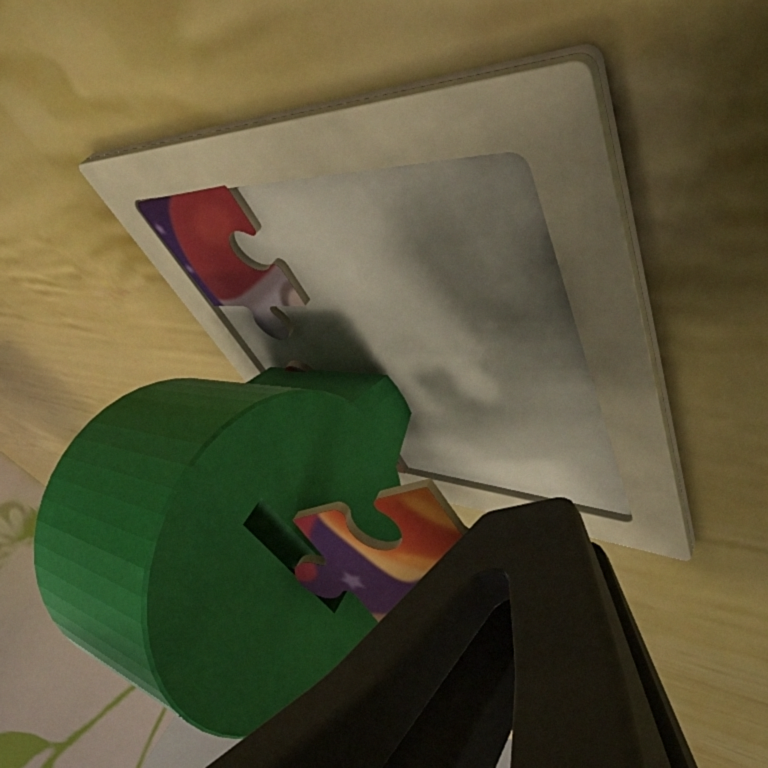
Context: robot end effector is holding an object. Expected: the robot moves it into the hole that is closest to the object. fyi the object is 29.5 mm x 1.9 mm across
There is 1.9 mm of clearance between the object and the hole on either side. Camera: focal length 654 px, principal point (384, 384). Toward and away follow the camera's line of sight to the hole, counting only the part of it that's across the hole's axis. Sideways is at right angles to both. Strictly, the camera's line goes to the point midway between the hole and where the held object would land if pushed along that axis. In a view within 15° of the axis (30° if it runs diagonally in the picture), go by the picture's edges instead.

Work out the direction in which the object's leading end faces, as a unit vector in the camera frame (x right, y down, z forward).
[-0.76, 0.29, 0.58]
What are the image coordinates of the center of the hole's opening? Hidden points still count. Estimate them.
(300, 559)
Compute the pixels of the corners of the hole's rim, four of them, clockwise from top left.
(261, 497), (348, 588), (334, 613), (242, 524)
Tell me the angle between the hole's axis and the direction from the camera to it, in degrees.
46°
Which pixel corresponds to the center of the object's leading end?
(302, 579)
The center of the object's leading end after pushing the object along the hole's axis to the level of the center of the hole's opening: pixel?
(297, 577)
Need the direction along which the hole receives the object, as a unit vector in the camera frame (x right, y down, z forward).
[-0.77, -0.06, 0.64]
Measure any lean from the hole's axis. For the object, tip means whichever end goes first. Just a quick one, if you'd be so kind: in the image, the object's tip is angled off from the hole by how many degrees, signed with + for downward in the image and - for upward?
+19°
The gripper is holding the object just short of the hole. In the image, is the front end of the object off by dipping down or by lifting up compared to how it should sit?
down
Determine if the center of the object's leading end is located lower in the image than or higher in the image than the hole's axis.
lower
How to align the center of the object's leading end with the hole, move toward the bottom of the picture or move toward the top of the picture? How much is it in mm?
up, 3.3 mm
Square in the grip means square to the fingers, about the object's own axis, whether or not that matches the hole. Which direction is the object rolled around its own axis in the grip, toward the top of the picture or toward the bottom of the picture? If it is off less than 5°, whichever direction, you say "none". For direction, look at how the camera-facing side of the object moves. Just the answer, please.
none
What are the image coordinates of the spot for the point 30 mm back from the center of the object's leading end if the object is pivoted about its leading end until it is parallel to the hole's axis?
(429, 626)
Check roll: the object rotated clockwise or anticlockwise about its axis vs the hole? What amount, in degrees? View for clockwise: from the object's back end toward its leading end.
clockwise, 11°
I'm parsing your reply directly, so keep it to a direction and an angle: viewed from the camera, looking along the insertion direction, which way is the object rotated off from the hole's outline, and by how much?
clockwise 11°
